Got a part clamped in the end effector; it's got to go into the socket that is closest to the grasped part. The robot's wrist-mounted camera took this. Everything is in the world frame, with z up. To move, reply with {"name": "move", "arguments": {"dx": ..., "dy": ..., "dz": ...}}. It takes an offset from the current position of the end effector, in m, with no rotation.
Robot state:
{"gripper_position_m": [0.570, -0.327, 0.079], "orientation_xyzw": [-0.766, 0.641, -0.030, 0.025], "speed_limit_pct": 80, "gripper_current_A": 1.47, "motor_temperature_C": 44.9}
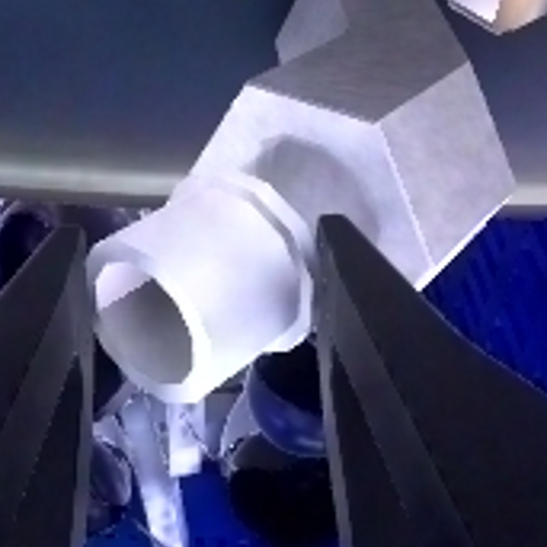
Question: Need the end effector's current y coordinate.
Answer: -0.327
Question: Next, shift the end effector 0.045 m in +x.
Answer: {"name": "move", "arguments": {"dx": 0.045, "dy": 0.000, "dz": 0.000}}
